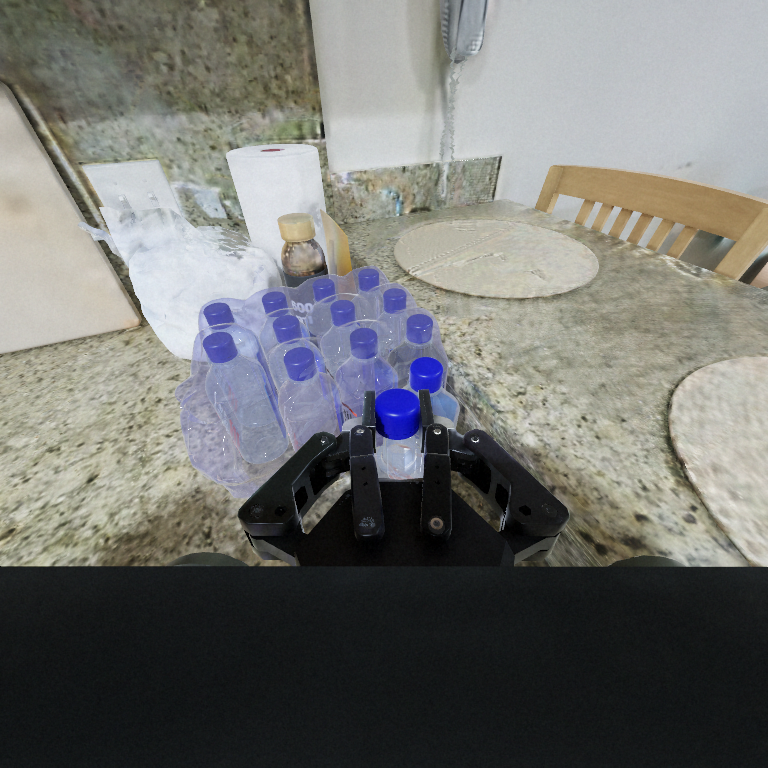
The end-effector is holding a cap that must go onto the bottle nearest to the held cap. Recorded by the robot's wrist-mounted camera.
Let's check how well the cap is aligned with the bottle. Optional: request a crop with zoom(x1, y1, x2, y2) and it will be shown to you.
zoom(340, 390, 440, 490)
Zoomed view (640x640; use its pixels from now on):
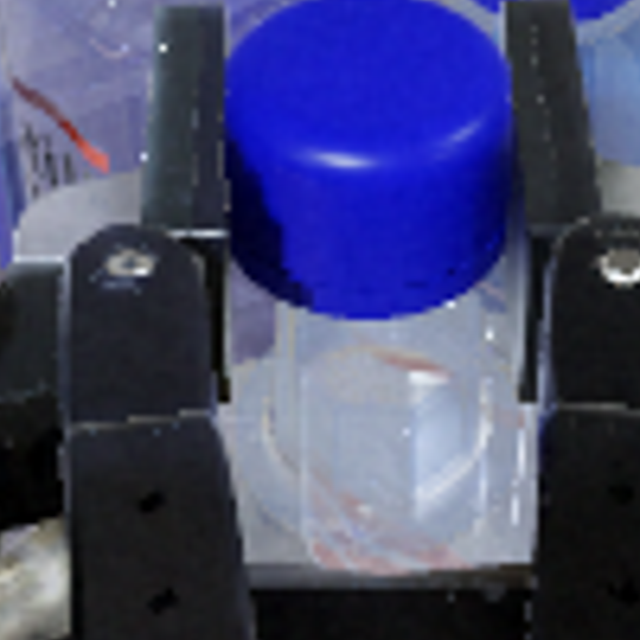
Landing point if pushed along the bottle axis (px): (363, 325)

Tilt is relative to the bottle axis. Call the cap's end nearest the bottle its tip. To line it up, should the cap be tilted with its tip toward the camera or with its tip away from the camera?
Tilt it 8.8° with its tip away from the camera.

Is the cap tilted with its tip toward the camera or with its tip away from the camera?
It's tilted 8.8° with its tip toward the camera.
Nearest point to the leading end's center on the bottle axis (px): (382, 221)
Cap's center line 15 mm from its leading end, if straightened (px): (366, 122)
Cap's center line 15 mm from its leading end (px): (366, 105)
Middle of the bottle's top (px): (379, 327)
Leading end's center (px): (365, 220)
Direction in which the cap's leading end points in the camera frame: [0.01, 0.82, 0.57]
